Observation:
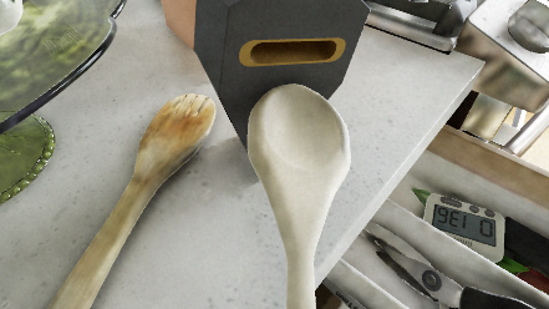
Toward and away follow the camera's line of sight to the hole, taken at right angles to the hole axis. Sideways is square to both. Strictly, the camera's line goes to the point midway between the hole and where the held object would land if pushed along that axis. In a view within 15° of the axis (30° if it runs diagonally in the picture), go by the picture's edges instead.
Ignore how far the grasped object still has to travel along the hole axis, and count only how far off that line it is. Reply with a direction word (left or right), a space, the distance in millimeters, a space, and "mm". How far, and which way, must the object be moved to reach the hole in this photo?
right 12 mm
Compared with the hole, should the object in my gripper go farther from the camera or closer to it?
It should go closer to the camera.
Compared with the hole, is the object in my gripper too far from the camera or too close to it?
It's too far from the camera.
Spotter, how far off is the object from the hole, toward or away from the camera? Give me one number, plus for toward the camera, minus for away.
-19 mm
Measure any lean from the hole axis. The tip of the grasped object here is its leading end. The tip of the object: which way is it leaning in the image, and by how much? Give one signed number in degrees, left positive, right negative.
-22°
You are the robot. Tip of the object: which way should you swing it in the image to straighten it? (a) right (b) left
b
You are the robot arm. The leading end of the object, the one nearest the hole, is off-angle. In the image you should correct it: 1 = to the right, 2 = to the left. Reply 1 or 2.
2
